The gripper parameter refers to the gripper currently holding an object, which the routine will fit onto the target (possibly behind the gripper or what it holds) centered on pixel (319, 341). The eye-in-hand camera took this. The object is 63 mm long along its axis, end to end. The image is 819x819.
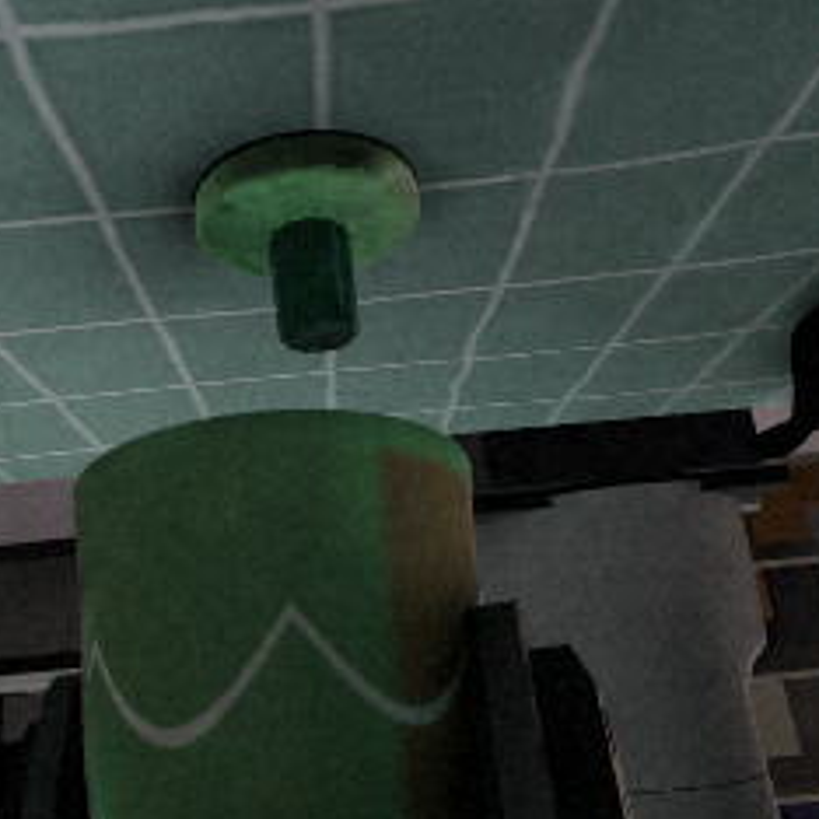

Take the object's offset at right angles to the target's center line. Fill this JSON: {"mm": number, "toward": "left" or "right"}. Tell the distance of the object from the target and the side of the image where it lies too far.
{"mm": 9.3, "toward": "left"}

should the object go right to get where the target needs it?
yes

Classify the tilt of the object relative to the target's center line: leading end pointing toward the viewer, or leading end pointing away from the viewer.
Away

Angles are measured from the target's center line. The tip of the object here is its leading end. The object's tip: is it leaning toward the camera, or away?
away

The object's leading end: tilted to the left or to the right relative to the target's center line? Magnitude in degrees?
0 deg

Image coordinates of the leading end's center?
[273, 485]

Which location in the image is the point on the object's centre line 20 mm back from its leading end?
[283, 617]

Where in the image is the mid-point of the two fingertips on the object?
[292, 681]

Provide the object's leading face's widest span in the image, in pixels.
397

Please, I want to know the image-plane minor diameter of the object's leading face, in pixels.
131

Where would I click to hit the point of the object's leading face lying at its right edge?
[466, 467]

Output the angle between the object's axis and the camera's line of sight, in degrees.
71

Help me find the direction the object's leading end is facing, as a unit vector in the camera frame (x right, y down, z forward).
[-0.09, -0.89, 0.45]

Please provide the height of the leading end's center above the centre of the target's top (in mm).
22.5

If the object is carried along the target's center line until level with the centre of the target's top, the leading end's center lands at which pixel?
[263, 352]

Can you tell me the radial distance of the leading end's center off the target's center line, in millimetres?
9.7
